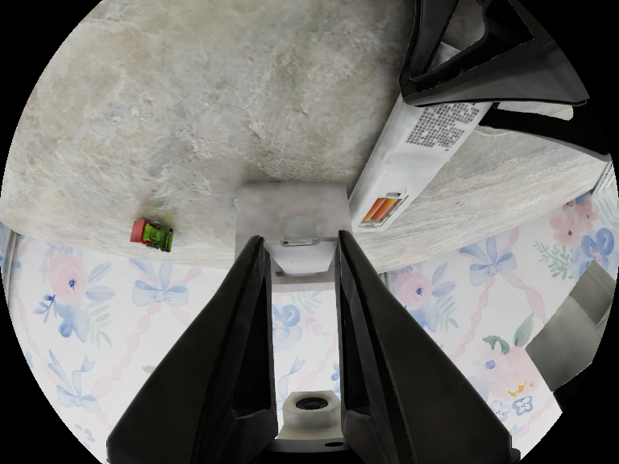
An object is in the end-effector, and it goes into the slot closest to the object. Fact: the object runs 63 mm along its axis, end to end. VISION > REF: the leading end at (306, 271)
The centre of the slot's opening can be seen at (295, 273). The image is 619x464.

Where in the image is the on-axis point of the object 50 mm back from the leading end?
(302, 249)

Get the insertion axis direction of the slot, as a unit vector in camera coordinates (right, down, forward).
[-0.08, 0.36, 0.93]

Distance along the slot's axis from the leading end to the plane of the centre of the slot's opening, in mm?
Unclear when looking along the axis: about 11 to 26 mm. A side view would help.

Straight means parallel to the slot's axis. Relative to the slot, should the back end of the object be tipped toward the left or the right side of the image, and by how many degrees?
Toward the right side, 6 degrees

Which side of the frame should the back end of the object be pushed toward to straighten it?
Right

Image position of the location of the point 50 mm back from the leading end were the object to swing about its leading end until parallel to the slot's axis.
(315, 247)

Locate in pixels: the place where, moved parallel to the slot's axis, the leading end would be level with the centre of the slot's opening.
(305, 274)

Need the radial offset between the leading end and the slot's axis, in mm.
6.5 mm
